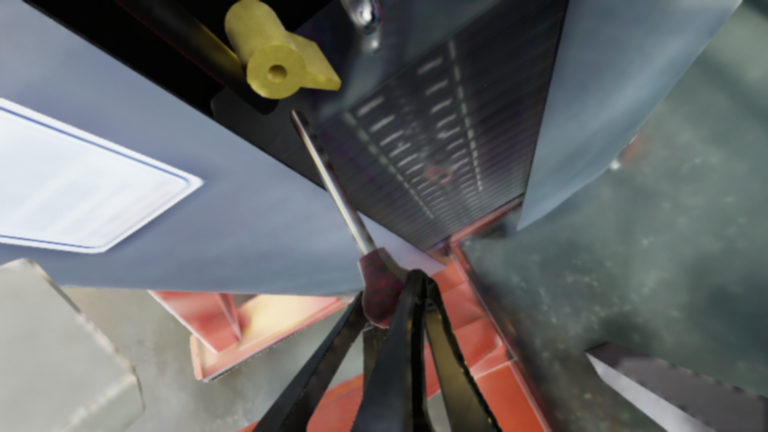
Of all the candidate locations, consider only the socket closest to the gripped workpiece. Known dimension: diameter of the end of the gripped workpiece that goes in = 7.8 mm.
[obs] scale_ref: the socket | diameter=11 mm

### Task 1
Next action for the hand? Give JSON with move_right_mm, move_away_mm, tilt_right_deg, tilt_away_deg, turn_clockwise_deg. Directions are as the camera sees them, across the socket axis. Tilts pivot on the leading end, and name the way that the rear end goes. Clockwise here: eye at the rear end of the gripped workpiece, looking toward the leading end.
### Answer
{"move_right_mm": 1.5, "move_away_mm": -0.9, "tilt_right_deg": -1, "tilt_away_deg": -8, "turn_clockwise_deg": 0}
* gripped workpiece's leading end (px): (293, 111)
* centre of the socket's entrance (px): (277, 73)
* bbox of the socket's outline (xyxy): [267, 64, 287, 82]
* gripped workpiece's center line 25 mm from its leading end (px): (313, 146)
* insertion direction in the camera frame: [-0.46, -0.79, 0.41]
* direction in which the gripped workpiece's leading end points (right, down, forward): [-0.48, -0.83, 0.28]
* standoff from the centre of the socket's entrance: 32 mm
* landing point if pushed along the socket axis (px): (275, 76)
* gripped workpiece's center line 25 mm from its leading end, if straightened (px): (310, 143)
